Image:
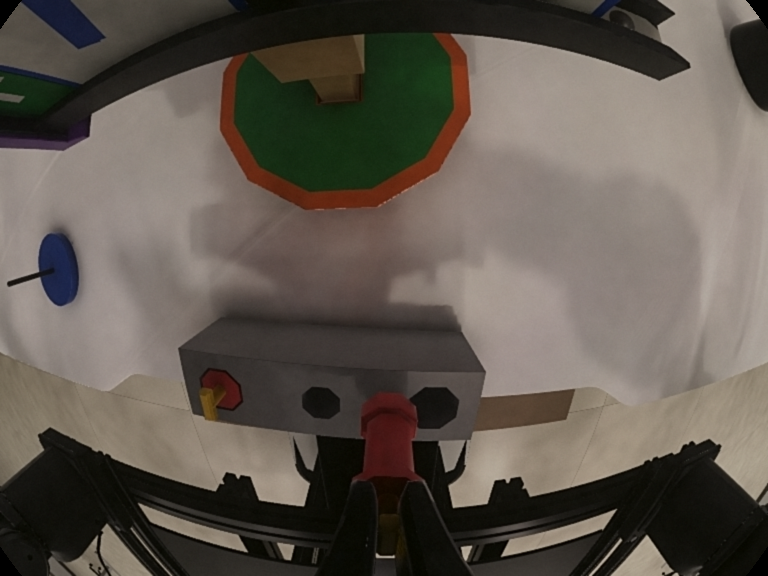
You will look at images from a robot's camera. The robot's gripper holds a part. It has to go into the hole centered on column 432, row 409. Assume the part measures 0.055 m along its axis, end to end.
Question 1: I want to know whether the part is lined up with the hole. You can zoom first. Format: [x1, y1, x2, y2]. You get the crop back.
[240, 276, 540, 576]
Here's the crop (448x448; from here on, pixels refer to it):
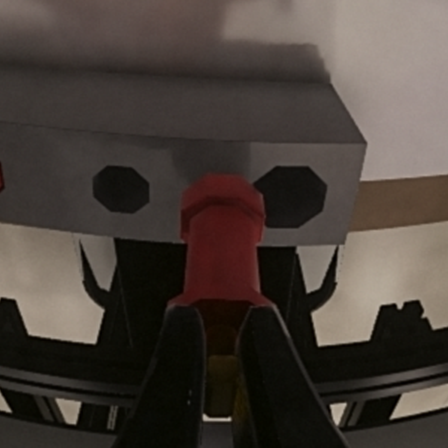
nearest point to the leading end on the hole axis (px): [294, 228]
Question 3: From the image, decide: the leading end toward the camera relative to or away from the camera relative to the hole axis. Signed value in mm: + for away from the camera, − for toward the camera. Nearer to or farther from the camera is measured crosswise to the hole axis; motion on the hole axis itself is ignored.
-10.7
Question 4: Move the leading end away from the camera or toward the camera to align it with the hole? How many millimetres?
away, 10.7 mm
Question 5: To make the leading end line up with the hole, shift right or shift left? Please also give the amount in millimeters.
right, 17.0 mm
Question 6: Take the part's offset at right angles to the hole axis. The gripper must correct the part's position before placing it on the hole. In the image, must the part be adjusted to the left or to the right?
To the right
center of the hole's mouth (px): [287, 198]
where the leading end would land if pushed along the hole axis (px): [221, 175]
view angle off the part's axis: 36.6°
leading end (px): [221, 204]
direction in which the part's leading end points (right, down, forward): [0.01, -0.24, 0.97]
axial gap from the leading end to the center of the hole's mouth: 13.3 mm
